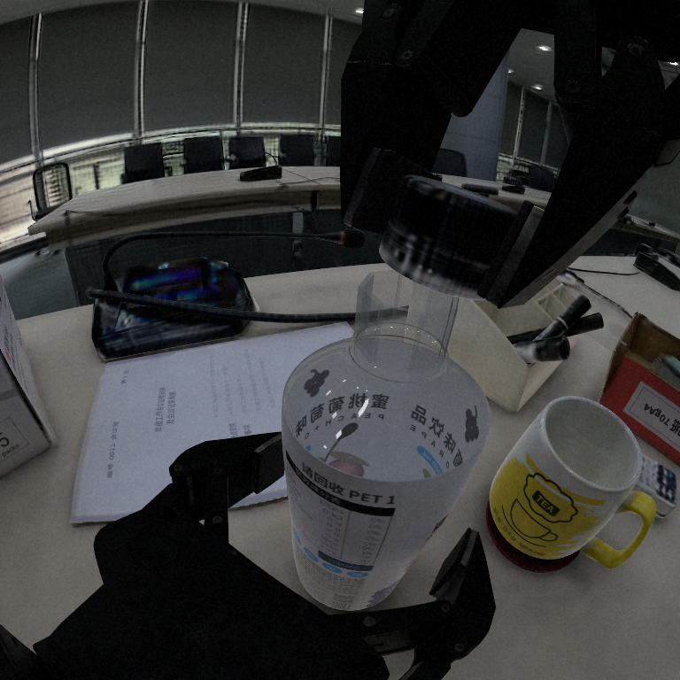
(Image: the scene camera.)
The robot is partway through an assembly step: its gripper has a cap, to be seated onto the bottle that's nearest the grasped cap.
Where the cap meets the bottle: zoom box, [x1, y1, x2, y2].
[290, 110, 590, 410]
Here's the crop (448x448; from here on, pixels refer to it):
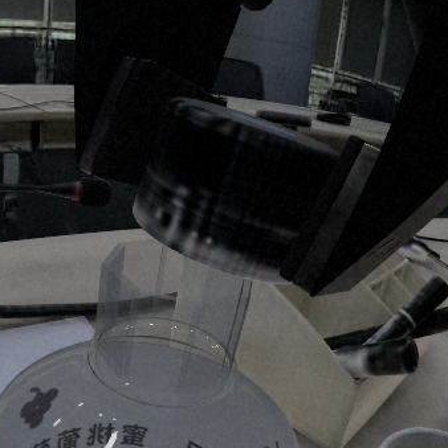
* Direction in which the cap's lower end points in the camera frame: [-0.21, 0.81, 0.55]
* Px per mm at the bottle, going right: 6.0
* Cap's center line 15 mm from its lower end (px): (252, 154)
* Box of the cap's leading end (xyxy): [132, 201, 311, 285]
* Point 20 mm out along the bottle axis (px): (198, 150)
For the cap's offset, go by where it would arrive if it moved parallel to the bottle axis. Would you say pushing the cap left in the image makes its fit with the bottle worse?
No
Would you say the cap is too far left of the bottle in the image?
No
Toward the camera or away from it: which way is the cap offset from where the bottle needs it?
Away
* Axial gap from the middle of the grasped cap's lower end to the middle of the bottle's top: 6 mm
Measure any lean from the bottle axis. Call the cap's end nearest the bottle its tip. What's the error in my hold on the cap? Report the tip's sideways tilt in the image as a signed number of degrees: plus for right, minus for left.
-8°
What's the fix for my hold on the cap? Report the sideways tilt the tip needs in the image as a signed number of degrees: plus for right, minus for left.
8°
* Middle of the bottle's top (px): (180, 267)
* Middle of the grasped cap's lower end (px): (223, 238)
